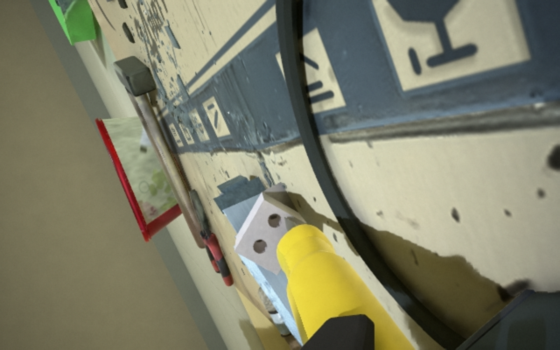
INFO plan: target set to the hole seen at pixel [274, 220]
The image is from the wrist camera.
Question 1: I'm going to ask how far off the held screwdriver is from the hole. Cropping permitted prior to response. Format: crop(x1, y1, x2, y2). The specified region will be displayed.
crop(230, 160, 330, 260)
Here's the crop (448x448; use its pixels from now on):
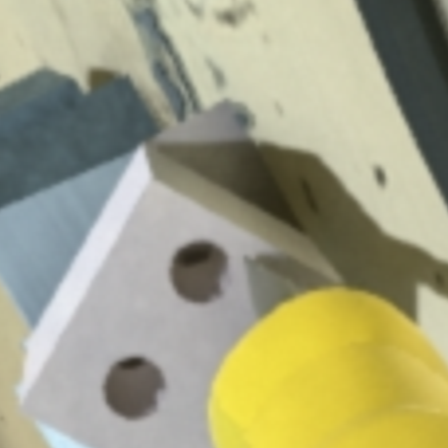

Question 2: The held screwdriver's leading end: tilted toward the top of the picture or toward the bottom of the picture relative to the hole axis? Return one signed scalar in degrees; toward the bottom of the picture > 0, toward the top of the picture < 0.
-7

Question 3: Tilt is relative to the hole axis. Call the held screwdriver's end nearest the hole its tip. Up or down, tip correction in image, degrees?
Down 7°

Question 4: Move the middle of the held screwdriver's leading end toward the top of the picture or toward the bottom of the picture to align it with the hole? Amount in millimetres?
0 mm

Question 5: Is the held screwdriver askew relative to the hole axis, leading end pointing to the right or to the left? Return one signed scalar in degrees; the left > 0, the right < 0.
4

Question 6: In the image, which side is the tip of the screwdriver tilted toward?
Left

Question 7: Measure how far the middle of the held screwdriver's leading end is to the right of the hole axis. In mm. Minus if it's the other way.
8

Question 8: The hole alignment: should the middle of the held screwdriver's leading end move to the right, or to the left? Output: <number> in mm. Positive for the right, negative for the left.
-8

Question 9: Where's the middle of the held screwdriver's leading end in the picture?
[259, 271]

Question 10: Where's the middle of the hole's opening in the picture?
[201, 272]

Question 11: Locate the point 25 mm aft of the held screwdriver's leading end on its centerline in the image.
[293, 334]

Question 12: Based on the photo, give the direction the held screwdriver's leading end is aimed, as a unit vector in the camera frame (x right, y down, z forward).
[-0.14, -0.19, 0.97]

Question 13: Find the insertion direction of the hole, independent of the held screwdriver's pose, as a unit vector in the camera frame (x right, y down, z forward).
[-0.08, -0.06, 1.00]

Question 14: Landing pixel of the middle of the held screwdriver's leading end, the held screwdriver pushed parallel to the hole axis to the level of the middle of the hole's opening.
[258, 269]
